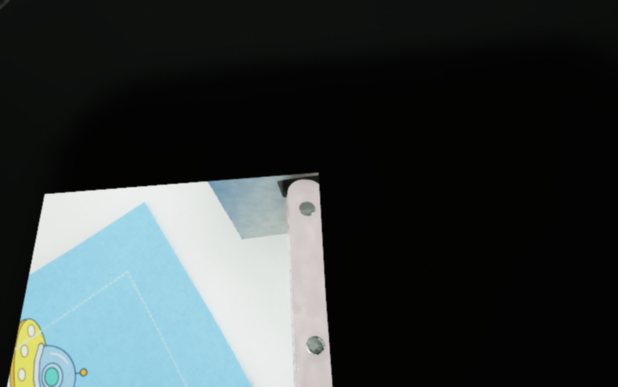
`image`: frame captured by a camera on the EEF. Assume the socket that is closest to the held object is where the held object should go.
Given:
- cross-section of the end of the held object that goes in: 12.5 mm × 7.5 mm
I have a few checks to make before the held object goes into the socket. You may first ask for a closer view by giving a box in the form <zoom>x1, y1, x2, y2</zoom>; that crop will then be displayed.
<zoom>220, 140, 390, 310</zoom>
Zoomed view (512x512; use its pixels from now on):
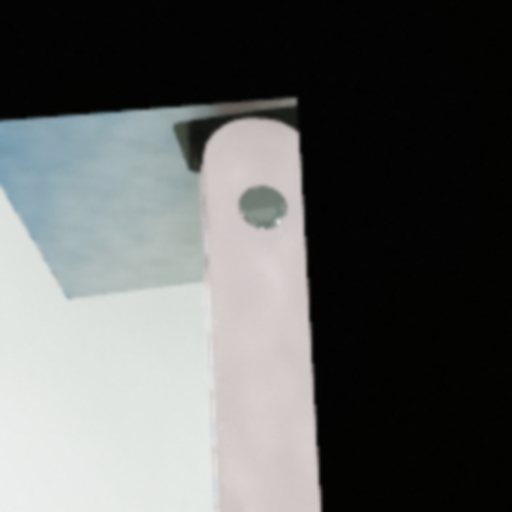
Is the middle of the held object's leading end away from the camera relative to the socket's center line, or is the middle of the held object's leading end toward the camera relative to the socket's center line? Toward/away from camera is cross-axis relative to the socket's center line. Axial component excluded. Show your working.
Leading end at (253, 132), socket at (252, 139)
Gap along the axis ≈ 0.3 mm
Pushed straight in, it lands at (253, 130)
Its miss has a component of 8.9 px toward the camera
Scale that way ≈ 4.46 px/mm
Offset = 8.9 / 4.46 = 2.0 mm
Answer: Toward
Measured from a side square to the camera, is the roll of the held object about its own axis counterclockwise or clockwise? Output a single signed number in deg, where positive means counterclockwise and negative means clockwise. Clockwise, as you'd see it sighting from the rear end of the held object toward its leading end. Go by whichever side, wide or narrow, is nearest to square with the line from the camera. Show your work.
Across its leading end, its midline runs from (215, 131) to (290, 133)
Square to the camera, that would run from (215, 134) to (291, 130)
So it's rolled about 9° clockwise
Answer: -9
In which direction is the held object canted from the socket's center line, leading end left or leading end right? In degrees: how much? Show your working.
Leading end at (253, 132)
30 mm back along its center line: (267, 372)
If it were straight, that would be at (271, 371)
The difference has a component of 3.6 px left
At about 9.28 px/mm, that's 3.6 / 9.28 = 0.4 mm
Its rear end leans asin(0.4 / 30) = 1° that way, so its leading end points right
Answer: Right, 1°
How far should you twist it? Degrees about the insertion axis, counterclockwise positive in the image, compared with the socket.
+16
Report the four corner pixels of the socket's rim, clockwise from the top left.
(170, 122), (317, 102), (330, 155), (190, 174)
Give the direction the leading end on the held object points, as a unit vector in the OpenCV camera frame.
[-0.06, -0.86, 0.51]
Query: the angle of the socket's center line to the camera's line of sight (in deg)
59°
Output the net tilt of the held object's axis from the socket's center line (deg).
1°
